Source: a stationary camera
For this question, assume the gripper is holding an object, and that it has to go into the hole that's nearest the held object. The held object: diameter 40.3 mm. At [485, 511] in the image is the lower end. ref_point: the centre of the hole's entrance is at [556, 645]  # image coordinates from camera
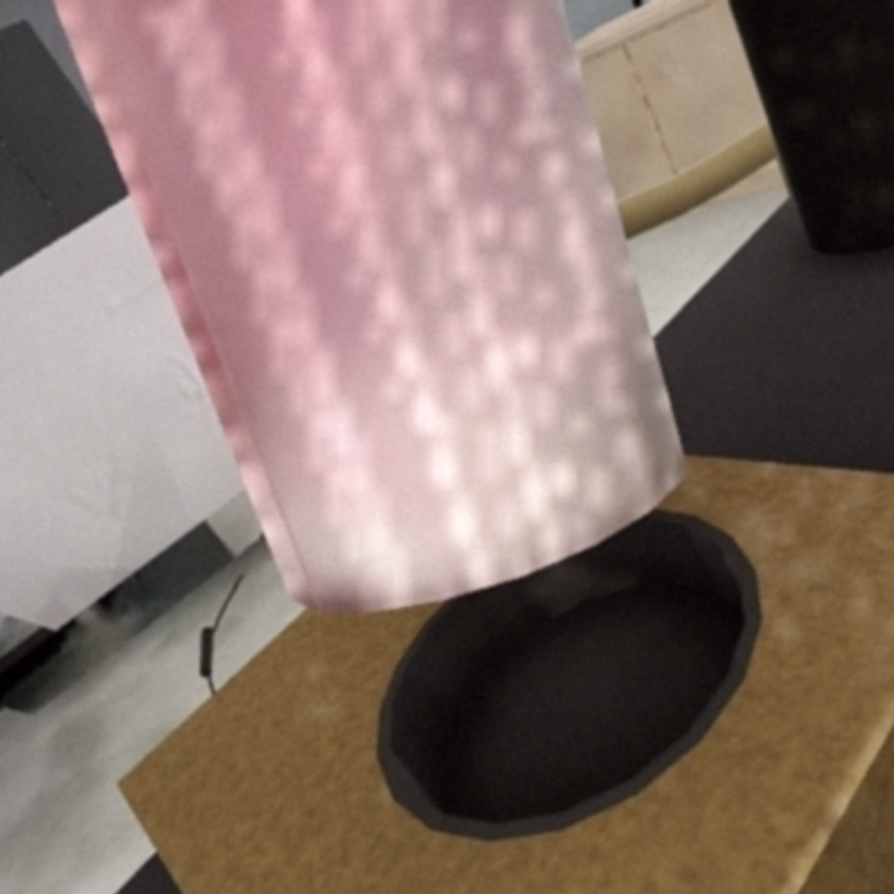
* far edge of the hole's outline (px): [504, 560]
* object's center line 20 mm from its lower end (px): [421, 318]
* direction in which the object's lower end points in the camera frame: [0.29, 0.93, 0.23]
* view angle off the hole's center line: 52.3°
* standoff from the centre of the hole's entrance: 17.4 mm
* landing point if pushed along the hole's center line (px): [560, 631]
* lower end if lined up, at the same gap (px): [479, 524]

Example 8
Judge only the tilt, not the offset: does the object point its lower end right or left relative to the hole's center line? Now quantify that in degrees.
13.3° left

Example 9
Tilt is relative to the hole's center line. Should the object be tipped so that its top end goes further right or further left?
left

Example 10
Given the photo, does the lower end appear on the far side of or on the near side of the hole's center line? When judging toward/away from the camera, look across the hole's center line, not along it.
far side

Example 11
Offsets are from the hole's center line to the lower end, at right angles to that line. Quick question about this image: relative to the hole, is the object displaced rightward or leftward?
It's displaced rightward.

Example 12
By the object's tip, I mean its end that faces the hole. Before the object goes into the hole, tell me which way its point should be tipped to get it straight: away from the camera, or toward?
Away

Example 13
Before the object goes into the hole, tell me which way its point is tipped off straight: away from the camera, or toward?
Toward
